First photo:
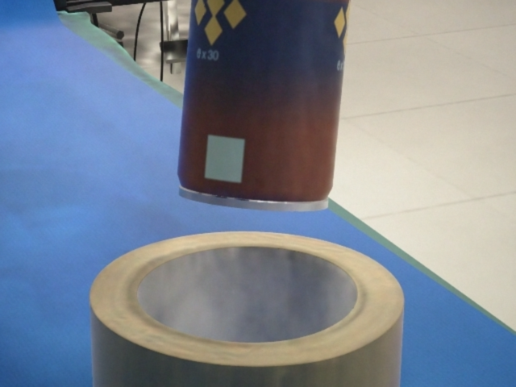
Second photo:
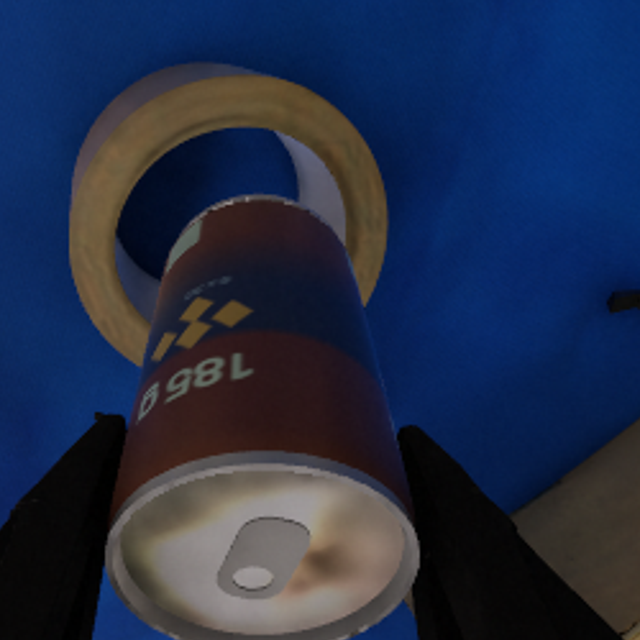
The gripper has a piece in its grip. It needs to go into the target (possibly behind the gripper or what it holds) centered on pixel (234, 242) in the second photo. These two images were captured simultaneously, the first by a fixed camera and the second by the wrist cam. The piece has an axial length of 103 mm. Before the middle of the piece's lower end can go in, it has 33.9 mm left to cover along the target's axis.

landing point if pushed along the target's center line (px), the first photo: (251, 291)

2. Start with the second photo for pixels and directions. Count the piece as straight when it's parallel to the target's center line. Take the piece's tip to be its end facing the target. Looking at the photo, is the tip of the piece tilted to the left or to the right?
To the right.

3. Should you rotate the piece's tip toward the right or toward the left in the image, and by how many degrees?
Toward the left, 13°

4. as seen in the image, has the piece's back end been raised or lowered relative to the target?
it's been lowered.
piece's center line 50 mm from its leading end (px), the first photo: (266, 51)
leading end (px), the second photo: (258, 277)
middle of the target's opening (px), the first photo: (249, 291)

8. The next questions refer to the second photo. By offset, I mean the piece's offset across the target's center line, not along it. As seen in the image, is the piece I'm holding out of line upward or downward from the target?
upward

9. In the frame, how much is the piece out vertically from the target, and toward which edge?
0.7 mm, toward the top edge
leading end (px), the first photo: (253, 199)
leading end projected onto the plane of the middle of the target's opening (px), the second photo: (233, 240)

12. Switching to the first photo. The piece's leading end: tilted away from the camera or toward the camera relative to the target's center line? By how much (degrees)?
toward, 15 deg

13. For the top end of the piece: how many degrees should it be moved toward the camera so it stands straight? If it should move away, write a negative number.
+15°

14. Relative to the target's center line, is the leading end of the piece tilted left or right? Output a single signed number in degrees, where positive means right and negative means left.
-4
